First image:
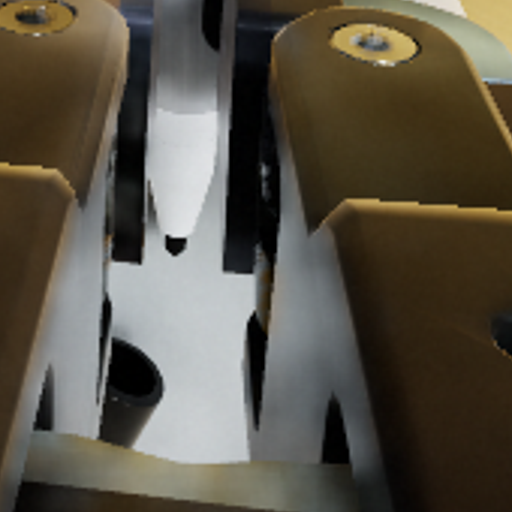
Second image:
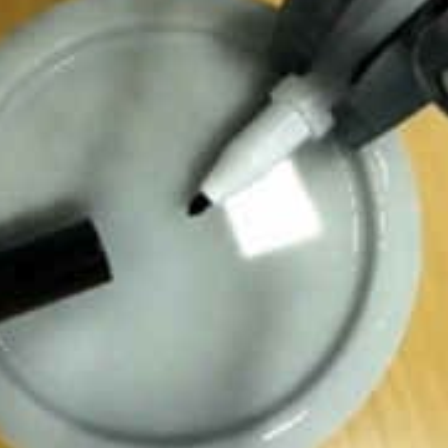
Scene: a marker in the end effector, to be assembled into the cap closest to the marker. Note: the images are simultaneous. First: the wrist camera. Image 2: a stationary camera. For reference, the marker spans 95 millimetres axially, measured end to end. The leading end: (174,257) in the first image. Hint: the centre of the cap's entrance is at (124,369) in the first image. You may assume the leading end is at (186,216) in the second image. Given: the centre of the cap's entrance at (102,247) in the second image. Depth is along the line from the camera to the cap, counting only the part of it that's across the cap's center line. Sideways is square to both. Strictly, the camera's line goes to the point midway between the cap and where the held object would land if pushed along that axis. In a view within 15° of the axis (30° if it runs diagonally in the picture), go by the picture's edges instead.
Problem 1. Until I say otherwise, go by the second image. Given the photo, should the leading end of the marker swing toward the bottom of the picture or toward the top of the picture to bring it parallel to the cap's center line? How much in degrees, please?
23° up

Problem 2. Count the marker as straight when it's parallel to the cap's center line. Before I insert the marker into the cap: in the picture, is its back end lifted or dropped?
Lifted

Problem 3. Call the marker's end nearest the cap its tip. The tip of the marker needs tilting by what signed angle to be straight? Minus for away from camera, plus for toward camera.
+3°

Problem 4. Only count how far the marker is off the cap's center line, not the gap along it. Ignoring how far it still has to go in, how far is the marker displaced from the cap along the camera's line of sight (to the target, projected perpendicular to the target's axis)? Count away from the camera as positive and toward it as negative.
+3.6 mm
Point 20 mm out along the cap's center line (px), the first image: (204,228)
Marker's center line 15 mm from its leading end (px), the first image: (181,140)
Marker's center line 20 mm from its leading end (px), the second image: (287,121)
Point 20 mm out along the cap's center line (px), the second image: (234,198)
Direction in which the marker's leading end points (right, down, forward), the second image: [-0.73, 0.68, 0.06]
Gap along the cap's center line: 13.1 mm
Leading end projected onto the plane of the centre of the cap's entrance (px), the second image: (103,247)
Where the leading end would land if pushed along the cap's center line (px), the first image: (124,346)

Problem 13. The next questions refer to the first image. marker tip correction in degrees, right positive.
-20

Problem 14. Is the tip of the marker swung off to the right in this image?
Yes.
